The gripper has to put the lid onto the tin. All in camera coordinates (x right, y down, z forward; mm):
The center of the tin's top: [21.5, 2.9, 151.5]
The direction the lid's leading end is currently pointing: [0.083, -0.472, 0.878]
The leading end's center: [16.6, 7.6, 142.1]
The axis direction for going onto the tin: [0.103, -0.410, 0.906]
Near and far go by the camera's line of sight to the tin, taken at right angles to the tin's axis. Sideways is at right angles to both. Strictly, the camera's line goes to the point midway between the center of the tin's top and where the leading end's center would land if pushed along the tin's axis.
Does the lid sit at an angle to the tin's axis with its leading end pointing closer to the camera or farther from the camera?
Closer
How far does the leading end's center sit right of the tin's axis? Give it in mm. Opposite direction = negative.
-3.8
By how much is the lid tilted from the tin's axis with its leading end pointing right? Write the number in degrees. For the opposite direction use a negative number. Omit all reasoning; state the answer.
-1
